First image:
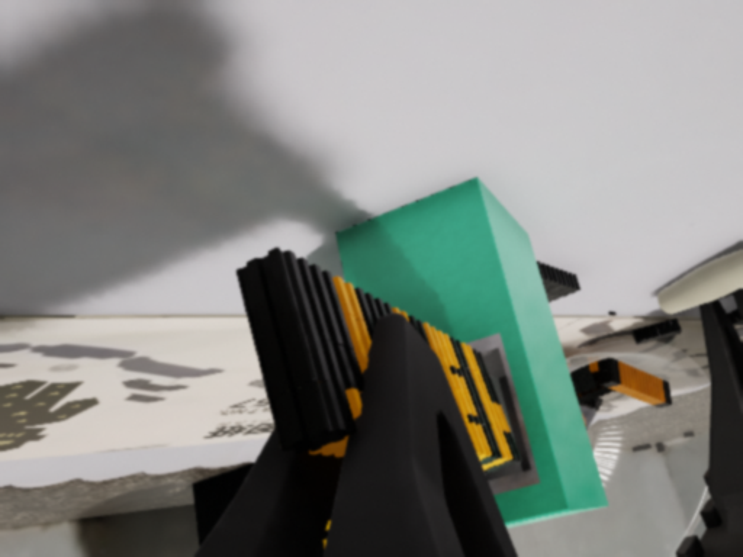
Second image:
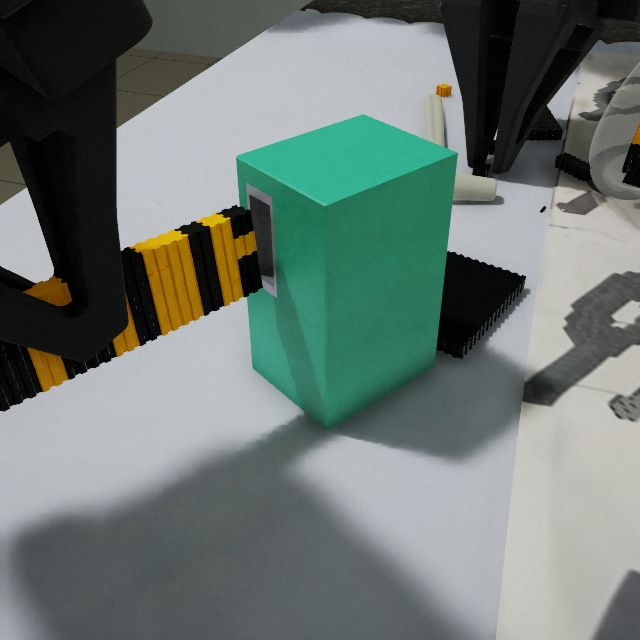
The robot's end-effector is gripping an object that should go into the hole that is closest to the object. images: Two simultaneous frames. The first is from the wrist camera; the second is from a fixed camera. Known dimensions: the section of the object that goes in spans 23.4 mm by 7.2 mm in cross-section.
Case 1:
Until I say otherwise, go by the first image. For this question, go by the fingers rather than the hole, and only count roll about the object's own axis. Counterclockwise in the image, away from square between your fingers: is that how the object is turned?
Yes
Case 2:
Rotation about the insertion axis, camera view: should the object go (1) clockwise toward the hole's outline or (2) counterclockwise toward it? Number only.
1
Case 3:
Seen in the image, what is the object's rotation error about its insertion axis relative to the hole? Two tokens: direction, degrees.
anticlockwise 7
